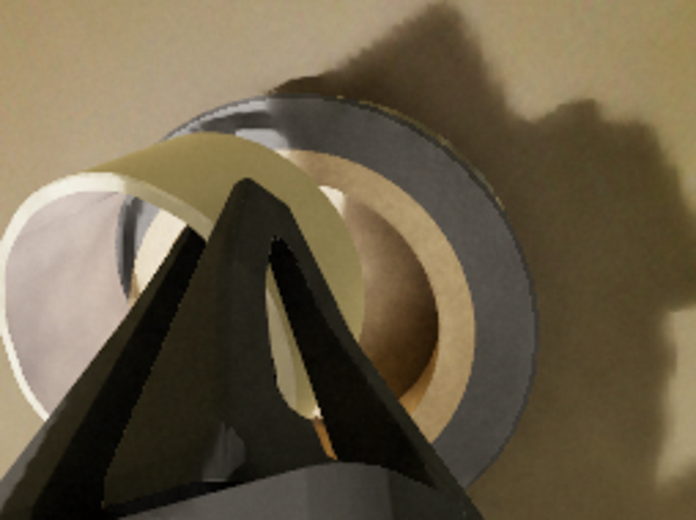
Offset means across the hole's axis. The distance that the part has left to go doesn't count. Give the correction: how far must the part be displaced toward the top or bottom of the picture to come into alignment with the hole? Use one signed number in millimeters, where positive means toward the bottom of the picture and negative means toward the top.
+17 mm

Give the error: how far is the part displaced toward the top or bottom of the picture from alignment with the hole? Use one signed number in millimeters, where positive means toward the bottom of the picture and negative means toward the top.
-17 mm

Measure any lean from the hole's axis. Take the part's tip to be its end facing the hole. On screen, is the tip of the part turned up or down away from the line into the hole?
up

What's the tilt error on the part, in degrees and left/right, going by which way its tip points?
10° right

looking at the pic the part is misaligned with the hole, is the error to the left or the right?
to the left

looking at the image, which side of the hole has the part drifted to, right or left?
left
